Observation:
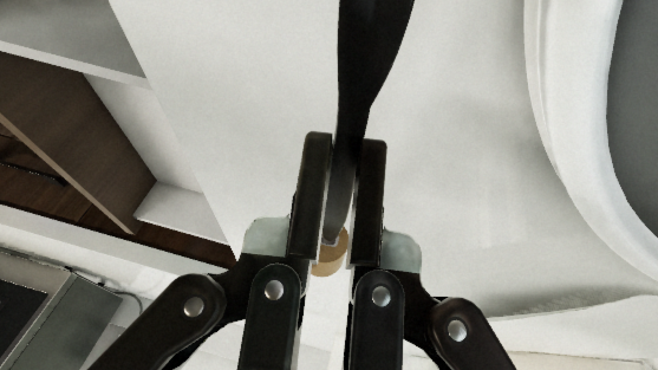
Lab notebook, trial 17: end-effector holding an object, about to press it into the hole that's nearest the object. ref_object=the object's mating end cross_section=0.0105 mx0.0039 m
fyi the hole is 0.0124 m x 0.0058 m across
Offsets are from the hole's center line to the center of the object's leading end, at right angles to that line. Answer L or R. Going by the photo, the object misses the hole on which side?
R
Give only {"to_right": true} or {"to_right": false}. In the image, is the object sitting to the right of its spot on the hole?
{"to_right": true}
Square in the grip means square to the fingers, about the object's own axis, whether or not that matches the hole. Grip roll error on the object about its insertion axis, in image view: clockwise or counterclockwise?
counterclockwise
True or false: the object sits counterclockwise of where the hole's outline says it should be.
True.
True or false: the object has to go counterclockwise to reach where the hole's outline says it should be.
False.
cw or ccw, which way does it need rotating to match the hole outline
cw
